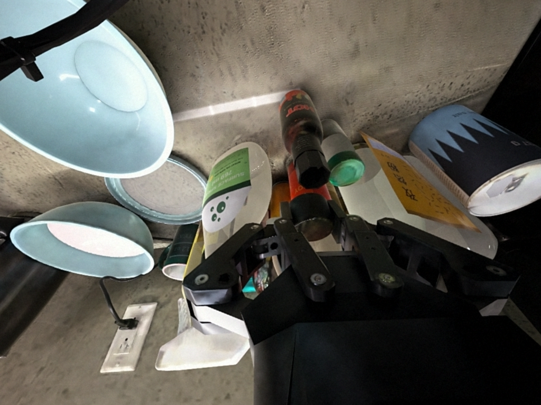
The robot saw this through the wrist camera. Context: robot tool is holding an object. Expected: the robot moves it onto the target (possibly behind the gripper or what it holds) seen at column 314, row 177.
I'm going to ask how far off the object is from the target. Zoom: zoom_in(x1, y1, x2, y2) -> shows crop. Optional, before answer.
zoom_in(260, 150, 360, 250)
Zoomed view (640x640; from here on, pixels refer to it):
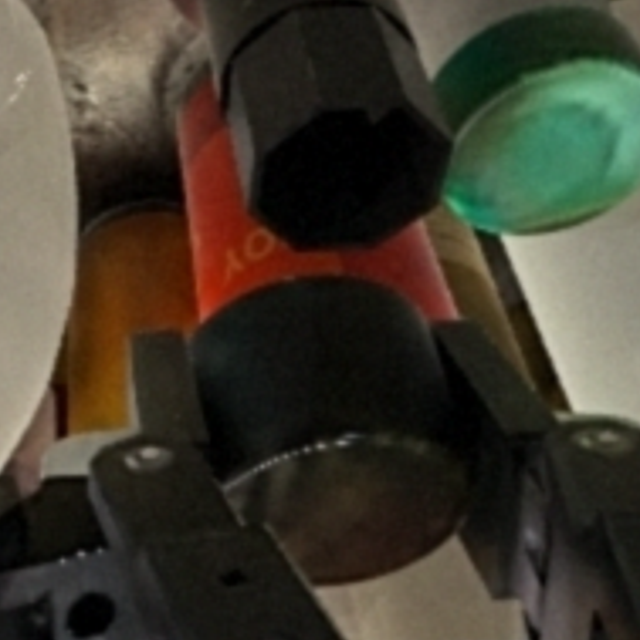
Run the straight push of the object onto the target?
No. Move the object 12 mm right and 12 mm toward the camera. Then guide it straight on.
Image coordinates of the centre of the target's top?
[347, 179]
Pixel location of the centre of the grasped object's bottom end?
[302, 362]
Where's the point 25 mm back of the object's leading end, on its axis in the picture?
[336, 516]
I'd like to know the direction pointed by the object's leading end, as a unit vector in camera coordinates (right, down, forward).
[-0.04, -0.74, 0.68]
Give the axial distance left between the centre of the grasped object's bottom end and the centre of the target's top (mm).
20 mm
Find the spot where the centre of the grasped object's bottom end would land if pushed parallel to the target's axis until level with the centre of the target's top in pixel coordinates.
[279, 260]
